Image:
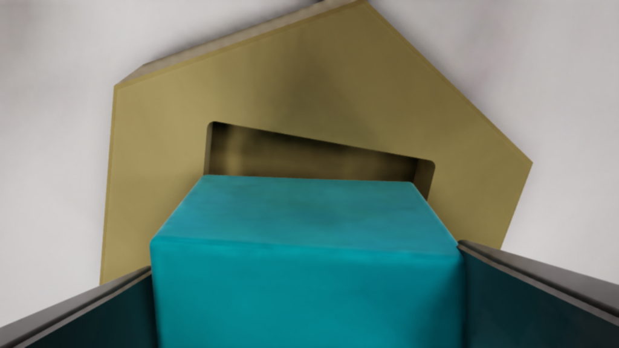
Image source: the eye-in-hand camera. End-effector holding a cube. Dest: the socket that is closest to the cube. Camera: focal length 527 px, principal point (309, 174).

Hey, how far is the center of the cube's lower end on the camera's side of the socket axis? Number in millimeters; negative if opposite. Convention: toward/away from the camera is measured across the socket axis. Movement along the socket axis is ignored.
-4.5
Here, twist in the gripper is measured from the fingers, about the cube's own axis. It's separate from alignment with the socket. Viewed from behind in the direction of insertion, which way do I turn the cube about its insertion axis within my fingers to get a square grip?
Anticlockwise
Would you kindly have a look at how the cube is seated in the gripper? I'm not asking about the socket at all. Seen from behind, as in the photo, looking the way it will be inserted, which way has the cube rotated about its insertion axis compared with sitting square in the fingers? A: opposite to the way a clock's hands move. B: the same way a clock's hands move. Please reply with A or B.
B
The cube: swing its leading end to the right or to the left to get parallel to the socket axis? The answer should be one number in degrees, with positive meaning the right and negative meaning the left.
-0.3
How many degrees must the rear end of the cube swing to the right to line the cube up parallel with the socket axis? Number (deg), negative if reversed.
0.3
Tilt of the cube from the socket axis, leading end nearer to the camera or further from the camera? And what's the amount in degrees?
Further, 7.2°
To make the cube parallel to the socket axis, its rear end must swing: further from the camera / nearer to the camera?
Further
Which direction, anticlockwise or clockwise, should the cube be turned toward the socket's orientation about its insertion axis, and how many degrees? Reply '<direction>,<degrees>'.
clockwise,8.4
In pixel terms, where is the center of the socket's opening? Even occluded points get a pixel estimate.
(309, 236)
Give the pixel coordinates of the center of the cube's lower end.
(308, 265)
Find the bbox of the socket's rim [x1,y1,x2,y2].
[183, 120, 445, 332]
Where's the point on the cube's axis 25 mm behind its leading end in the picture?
(313, 327)
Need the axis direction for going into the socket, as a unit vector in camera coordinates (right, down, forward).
[-0.06, -0.37, 0.93]
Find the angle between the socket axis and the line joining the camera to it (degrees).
28.4°
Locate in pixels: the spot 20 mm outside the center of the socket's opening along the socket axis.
(315, 287)
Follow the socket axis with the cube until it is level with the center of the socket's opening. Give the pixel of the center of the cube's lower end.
(307, 254)
